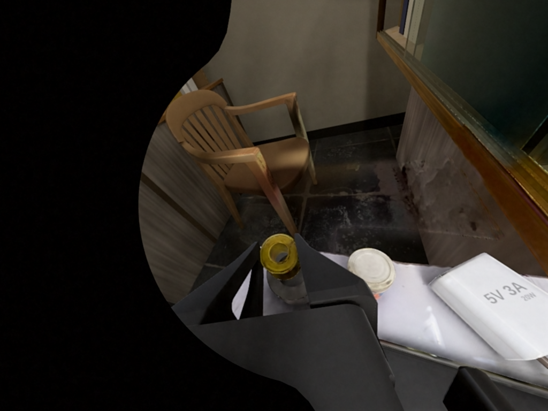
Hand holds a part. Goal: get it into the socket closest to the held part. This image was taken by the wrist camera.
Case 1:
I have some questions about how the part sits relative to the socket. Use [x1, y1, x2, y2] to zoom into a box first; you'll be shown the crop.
[240, 240, 340, 340]
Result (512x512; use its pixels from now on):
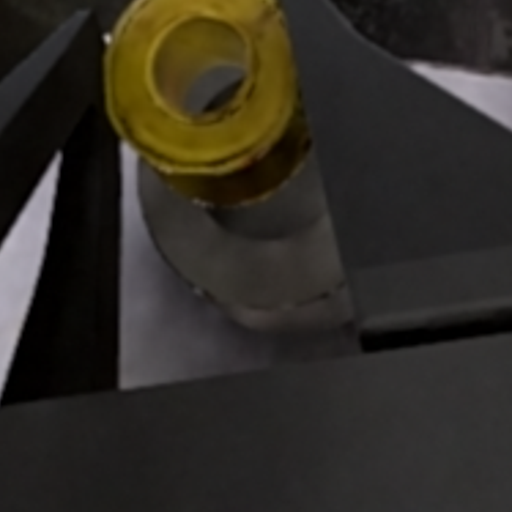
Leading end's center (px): (225, 106)
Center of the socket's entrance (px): (266, 151)
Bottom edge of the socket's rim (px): (273, 241)
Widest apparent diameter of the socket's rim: 170 px
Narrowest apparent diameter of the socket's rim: 161 px
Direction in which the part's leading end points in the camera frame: [0.25, 0.58, 0.78]
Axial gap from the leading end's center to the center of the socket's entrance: 27.1 mm
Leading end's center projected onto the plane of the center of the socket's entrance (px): (265, 165)
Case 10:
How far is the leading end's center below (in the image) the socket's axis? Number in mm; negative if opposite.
2.8
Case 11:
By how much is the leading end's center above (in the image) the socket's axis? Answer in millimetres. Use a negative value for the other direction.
-2.8
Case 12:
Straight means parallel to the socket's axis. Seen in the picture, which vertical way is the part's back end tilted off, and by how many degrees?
Down, 6.8°
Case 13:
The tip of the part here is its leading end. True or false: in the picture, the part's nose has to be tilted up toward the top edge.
False
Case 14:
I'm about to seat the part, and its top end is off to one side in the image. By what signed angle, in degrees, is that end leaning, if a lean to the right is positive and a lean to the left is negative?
4.1°
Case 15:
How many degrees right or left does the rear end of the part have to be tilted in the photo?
4.1° left.
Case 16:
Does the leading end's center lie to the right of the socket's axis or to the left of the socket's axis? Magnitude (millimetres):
Left, 0.4 mm
